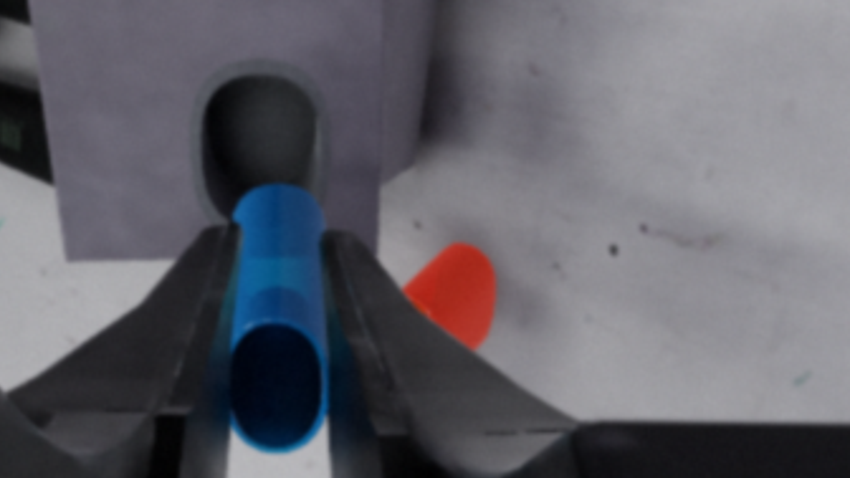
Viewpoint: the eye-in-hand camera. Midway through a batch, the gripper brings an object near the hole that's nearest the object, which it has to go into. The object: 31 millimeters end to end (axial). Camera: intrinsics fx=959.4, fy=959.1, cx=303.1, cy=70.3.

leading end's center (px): [279, 250]
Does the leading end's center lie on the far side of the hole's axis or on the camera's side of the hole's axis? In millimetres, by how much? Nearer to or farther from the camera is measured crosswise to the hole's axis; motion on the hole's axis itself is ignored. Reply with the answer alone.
far side, 6 mm
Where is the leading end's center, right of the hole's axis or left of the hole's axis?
right
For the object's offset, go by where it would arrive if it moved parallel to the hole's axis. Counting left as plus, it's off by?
-3 mm
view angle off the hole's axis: 31 degrees
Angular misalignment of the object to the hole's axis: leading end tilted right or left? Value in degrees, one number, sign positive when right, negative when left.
+1
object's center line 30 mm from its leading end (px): [275, 385]
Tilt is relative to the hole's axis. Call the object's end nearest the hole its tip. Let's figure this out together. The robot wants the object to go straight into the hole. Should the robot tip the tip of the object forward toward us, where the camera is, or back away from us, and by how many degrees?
Back away from us, 2 degrees.
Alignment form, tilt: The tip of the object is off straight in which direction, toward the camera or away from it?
The tip is off straight by 2° toward the camera.
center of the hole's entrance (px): [260, 154]
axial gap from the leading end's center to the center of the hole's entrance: 22 mm
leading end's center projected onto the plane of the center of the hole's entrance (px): [278, 180]
